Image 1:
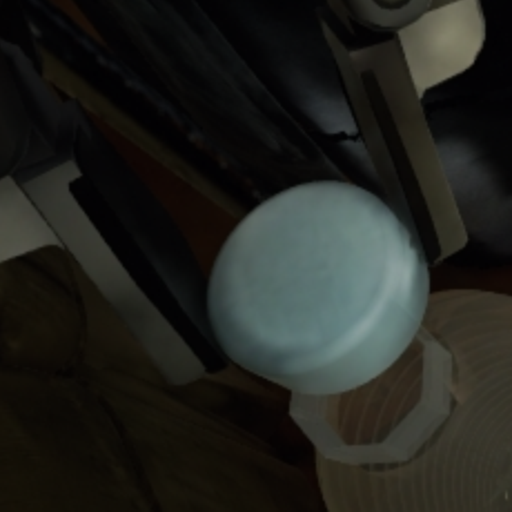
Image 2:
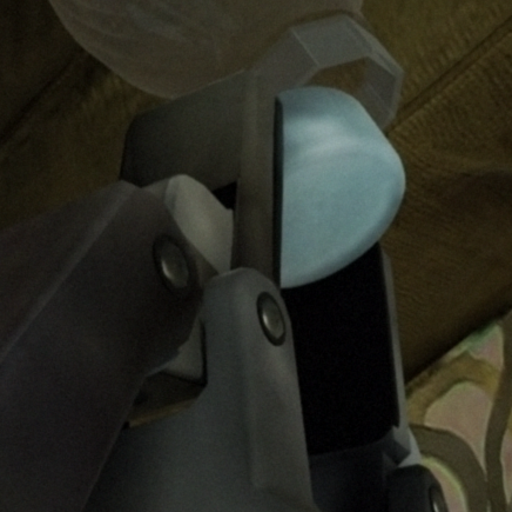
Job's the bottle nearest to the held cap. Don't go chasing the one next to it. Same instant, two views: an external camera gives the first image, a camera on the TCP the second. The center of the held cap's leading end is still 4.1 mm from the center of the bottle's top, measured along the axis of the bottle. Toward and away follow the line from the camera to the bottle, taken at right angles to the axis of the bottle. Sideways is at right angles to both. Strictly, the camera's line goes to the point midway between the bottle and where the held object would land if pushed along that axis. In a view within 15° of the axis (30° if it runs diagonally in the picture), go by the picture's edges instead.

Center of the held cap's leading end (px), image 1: (339, 299)
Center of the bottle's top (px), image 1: (360, 376)
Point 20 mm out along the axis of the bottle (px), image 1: (295, 339)
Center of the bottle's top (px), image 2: (336, 114)
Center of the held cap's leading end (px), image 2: (281, 164)
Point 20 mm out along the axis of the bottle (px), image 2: (400, 201)
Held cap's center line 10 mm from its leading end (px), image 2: (309, 209)
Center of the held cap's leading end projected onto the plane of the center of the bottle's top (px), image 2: (270, 146)
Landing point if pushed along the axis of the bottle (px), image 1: (350, 308)
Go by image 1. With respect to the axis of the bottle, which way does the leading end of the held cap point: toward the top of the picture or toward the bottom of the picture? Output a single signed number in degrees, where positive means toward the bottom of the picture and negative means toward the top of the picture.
+1
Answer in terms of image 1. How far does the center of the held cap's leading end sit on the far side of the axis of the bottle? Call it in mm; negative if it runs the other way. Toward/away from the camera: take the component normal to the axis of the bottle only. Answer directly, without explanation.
+8.7
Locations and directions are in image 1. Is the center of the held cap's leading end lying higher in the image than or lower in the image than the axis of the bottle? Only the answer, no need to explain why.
Higher
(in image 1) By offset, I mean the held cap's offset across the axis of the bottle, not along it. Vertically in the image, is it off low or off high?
High
